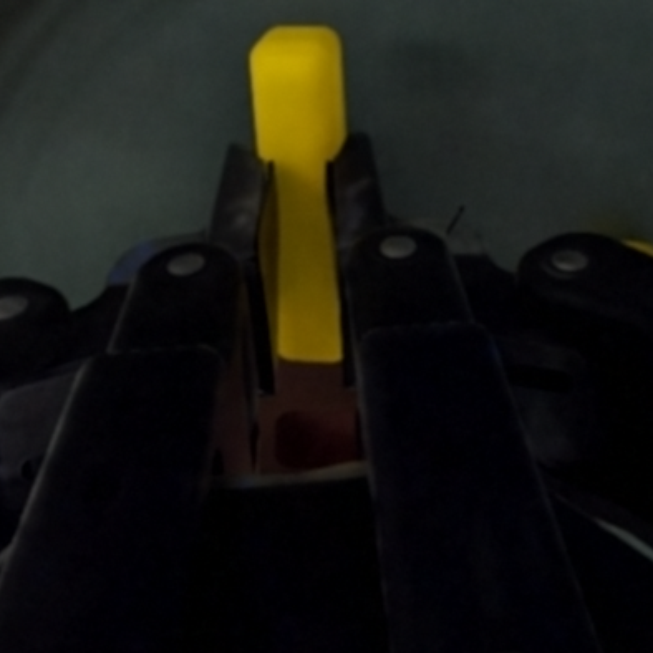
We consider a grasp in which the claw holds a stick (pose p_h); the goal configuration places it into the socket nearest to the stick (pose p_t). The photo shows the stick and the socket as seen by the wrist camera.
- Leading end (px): (317, 345)
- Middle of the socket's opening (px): (318, 438)
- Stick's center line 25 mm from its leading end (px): (307, 205)
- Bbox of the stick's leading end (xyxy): [274, 323, 357, 369]
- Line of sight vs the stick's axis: 56°
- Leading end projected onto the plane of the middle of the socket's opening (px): (313, 416)

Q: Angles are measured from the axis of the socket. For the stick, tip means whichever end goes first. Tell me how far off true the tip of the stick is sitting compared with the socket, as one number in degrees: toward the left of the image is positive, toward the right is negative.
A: -6°

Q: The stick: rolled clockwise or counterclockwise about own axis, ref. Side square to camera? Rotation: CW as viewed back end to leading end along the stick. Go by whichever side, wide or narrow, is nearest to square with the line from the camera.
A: Clockwise

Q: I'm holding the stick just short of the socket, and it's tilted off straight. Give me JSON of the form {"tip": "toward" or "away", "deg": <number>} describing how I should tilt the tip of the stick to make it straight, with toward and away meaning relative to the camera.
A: {"tip": "toward", "deg": 2}

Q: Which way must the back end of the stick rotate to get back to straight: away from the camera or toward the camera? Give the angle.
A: Away from the camera, 2°

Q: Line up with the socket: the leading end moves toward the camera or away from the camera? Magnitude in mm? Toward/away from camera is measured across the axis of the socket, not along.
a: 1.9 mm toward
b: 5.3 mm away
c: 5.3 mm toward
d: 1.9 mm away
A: c

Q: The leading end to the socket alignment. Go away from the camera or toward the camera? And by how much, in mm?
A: Toward, 5.3 mm

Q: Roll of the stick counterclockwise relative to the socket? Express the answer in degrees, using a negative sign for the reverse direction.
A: -14

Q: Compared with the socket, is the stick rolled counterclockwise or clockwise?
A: Clockwise

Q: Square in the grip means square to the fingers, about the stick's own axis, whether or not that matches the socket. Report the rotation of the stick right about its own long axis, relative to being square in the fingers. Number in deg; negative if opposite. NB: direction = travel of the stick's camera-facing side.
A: -13
